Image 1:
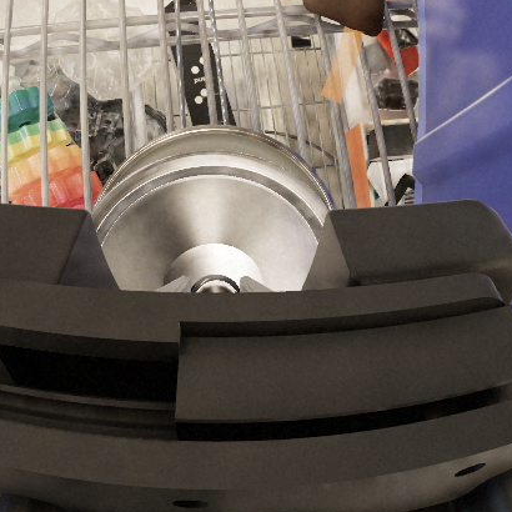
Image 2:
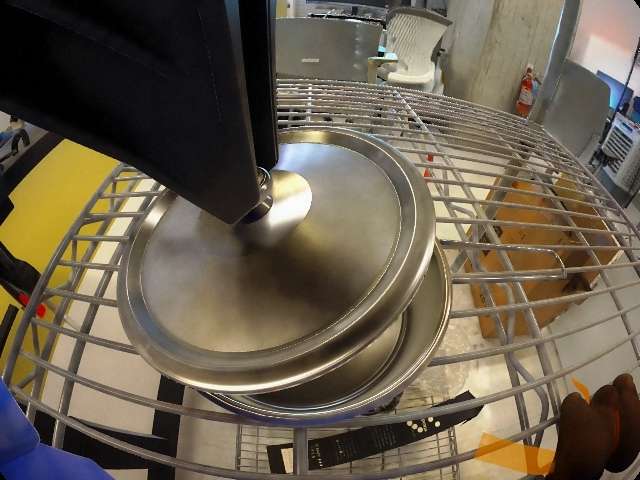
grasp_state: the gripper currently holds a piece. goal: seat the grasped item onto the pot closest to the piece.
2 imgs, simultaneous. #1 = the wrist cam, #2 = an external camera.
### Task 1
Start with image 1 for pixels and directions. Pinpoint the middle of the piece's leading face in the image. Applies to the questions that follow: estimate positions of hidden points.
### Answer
[211, 288]

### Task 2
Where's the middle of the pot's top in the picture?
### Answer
[217, 251]

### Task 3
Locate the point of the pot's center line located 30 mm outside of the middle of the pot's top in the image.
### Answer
[224, 252]

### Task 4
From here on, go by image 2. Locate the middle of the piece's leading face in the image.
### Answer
[255, 218]

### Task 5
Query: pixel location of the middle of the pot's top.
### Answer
[299, 252]

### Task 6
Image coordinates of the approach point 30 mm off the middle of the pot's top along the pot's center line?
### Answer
[298, 169]

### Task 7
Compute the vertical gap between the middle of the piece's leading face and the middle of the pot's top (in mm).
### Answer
10 mm

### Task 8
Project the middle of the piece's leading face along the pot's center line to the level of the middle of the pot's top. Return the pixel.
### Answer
[259, 240]

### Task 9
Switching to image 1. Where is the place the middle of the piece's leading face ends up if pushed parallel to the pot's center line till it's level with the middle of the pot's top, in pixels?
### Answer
[209, 286]

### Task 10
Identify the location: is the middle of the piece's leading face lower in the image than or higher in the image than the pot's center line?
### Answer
Lower

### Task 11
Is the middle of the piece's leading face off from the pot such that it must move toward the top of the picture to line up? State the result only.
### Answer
Yes

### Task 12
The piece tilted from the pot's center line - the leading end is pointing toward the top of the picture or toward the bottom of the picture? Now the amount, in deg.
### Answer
Up, 13.0 deg

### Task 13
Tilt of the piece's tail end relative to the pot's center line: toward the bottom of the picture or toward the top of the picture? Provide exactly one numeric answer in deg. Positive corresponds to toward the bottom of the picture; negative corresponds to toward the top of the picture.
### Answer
+13.0

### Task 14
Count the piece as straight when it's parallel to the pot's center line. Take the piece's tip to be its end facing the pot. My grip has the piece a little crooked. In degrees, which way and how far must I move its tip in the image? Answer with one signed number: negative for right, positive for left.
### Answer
-2.9°

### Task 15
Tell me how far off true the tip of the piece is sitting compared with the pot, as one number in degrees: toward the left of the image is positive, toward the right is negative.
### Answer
2.9°

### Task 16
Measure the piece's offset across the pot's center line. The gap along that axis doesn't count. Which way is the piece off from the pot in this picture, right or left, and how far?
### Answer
Left, 3 mm

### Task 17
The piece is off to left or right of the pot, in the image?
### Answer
Left
